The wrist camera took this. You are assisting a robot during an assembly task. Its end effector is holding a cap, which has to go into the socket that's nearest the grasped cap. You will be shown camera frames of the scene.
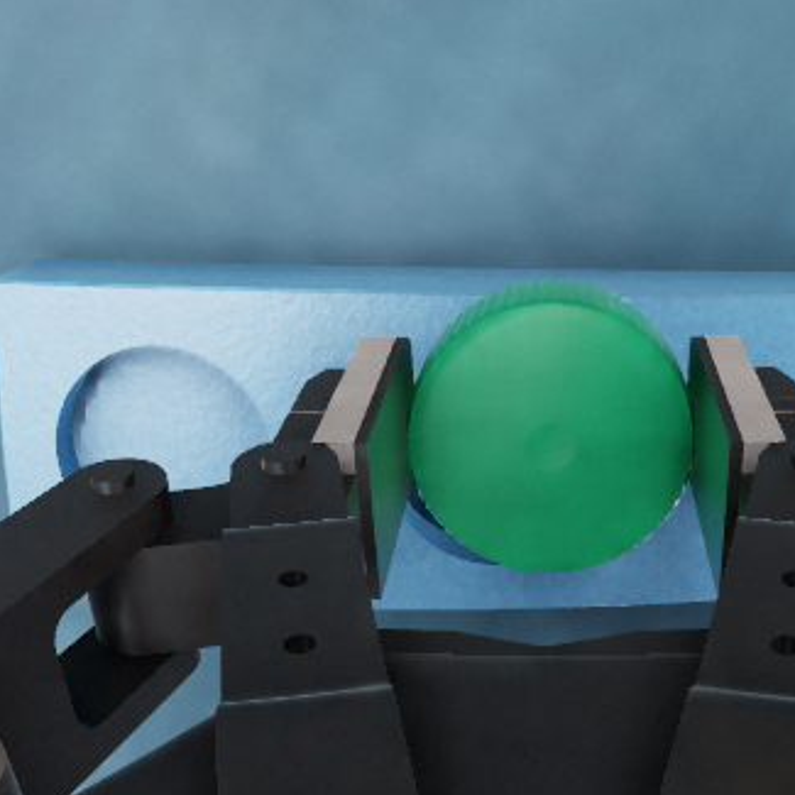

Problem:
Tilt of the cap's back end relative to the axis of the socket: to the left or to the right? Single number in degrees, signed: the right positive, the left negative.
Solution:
-7
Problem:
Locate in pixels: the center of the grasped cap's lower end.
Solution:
(551, 412)
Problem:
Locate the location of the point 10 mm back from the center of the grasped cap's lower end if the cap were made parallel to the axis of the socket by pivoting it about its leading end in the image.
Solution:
(559, 431)
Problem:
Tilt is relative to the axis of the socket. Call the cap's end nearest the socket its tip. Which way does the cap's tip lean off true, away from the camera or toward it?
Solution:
Away
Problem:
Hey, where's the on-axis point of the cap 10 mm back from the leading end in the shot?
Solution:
(550, 430)
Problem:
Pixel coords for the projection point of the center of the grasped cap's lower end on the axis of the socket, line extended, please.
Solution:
(518, 528)
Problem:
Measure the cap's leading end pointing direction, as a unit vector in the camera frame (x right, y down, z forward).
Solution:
[0.01, -0.09, 1.00]
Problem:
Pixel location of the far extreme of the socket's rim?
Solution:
(535, 558)
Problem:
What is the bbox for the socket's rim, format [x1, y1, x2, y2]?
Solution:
[387, 352, 613, 564]
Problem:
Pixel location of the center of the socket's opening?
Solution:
(501, 462)
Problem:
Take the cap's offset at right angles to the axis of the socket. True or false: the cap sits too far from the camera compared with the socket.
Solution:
False
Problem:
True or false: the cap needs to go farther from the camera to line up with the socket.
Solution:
True
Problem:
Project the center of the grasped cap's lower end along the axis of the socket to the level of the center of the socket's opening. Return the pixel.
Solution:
(528, 362)
